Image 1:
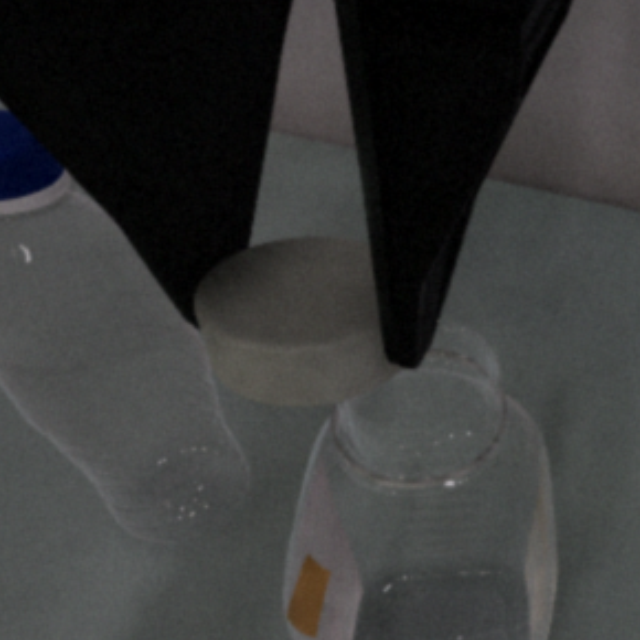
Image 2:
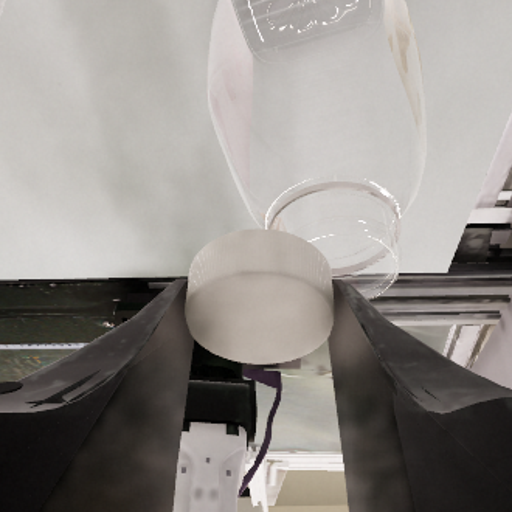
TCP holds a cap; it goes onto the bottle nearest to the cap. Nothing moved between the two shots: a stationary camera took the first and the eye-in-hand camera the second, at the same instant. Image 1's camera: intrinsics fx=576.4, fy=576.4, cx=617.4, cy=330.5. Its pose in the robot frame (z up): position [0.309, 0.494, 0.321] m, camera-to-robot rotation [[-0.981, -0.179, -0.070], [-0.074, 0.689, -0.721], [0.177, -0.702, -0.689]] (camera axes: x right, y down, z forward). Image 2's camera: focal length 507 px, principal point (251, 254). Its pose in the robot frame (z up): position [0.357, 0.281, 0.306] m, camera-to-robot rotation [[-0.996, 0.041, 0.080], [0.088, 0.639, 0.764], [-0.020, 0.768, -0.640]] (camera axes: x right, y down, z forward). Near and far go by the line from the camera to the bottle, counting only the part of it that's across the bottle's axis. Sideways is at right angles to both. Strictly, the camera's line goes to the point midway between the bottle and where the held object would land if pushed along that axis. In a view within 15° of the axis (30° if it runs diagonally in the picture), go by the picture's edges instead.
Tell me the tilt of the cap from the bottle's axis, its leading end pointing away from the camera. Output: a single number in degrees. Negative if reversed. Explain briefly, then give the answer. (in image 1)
Leading end at (319, 339)
10 mm back along its center line: (313, 305)
If it were straight, that would be at (311, 308)
The difference has a component of 2.8 px further from the camera
At about 3.02 px/mm, that's 2.8 / 3.02 = 0.9 mm
Its tail end leans asin(0.9 / 10) = 5° that way, so its leading end points nearer to the camera
Answer: -5
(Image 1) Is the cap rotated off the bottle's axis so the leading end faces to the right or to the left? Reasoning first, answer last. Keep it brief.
Leading end at (319, 339)
10 mm back along its center line: (313, 305)
If it were straight, that would be at (311, 308)
The difference has a component of 2.3 px to the right
At about 5.05 px/mm, that's 2.3 / 5.05 = 0.5 mm
Its tail end leans asin(0.5 / 10) = 3° that way, so its leading end points to the left
Answer: Left
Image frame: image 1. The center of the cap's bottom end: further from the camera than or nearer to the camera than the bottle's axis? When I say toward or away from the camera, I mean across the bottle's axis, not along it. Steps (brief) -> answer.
Image 1: leading end at (319, 339), bottle at (418, 370)
Image 2: leading end at (260, 281), bottle at (337, 273)
Let g be the gap along the axis, d the offset away from image 1's camera, and s the offset to the right in image 1
s ≈ -19.9 mm
In image 1 it looks 9.4 mm out along the axis: 0.66 g + 0.75 d + 0.08 s = 9.4
In image 2 it looks 0.0 mm out along the axis: 0.8 g - 0.56 d - 0.22 s = 0.0
Solving: g = 3.0 mm, d = 12.0 mm
Answer: Further
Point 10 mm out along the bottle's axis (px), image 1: (415, 341)
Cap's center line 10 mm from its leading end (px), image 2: (259, 307)
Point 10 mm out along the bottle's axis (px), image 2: (340, 301)
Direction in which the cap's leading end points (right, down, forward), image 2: [0.03, -0.70, 0.71]
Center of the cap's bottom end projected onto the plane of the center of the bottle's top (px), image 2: (260, 273)
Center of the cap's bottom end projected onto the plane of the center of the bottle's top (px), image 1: (322, 348)
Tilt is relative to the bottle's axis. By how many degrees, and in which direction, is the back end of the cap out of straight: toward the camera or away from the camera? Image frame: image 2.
6°, toward the camera
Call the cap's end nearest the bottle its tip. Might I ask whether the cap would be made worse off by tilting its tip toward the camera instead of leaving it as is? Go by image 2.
No
